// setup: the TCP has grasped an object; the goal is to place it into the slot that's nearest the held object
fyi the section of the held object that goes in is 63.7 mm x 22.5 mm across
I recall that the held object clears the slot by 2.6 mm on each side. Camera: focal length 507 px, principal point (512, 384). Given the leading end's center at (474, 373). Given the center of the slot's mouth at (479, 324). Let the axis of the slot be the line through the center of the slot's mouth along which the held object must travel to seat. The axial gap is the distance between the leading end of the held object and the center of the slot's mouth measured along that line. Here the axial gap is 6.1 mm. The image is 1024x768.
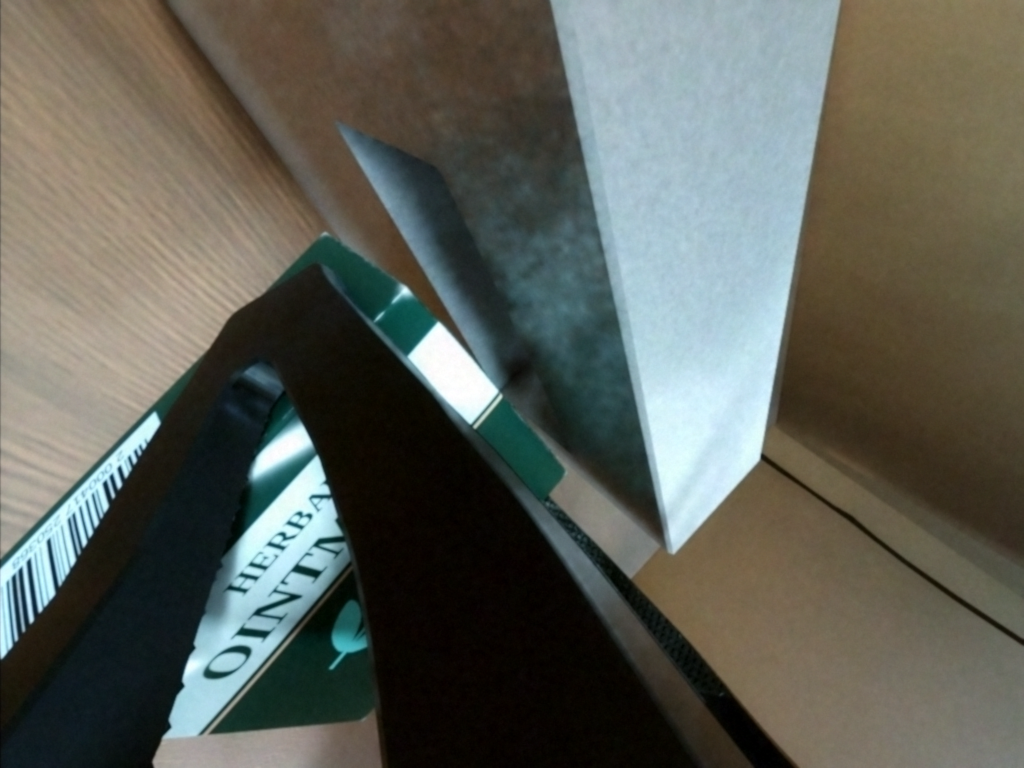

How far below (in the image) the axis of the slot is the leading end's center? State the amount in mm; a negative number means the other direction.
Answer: +5.8
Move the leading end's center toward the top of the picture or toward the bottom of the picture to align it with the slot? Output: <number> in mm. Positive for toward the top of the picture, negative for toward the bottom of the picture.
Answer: +5.8
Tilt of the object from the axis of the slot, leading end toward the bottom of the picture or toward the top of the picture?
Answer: up
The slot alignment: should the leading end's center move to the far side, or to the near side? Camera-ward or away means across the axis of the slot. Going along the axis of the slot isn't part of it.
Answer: near side
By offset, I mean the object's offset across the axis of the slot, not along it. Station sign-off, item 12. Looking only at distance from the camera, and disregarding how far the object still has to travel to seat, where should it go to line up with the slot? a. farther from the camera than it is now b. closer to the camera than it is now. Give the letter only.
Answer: b
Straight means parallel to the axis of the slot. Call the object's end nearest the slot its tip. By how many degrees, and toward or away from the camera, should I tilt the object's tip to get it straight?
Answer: 3 degrees, away from the camera.
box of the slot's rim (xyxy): [331, 117, 576, 458]
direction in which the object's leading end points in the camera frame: [0.65, -0.75, 0.13]
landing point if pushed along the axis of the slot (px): (499, 351)
